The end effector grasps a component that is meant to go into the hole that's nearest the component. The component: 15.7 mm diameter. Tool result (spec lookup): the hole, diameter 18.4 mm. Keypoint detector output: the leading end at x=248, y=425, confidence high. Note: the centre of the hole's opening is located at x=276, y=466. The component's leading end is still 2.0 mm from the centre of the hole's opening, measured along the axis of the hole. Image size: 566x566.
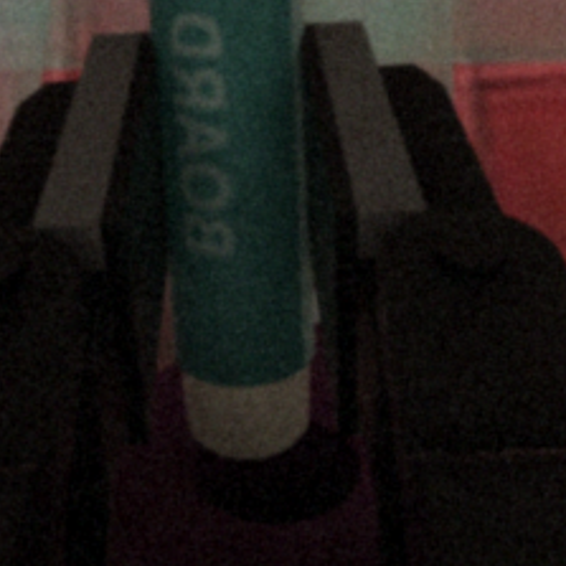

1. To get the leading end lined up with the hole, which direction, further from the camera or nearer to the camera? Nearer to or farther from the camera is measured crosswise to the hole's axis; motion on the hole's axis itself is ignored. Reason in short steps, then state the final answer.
Leading end at x=248, y=425, hole at x=276, y=466
Gap along the axis ≈ 2.0 mm
Pushed straight in, it lands at x=249, y=441
Its miss has a component of 26.0 px further from the camera
Scale that way ≈ 5.46 px/mm
Offset = 26.0 / 5.46 = 4.8 mm
So: Nearer
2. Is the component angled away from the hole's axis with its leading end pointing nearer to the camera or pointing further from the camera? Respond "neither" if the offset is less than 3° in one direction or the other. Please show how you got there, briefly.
If it were straight, the component would be seen about 57° from end-on
It's seen about 56° from end-on
Its back end leans 57 - 56 = 1° nearer to the camera, so its leading end points further from the camera
So: neither
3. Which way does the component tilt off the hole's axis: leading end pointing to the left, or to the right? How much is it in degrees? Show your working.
Leading end at x=248, y=425
30 mm back along its center line: x=235, y=178
If it were straight, that would be at x=236, y=176
The difference has a component of 0.9 px to the left
At about 9.36 px/mm, that's 0.9 / 9.36 = 0.1 mm
Its back end leans asin(0.1 / 30) = 0° that way
So: 0°
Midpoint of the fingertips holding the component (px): x=233, y=138
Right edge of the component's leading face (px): x=310, y=422
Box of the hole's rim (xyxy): [192, 417, 361, 523]
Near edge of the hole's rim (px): x=280, y=523
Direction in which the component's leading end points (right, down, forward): [0.05, 0.97, 0.25]
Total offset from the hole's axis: 5.6 mm
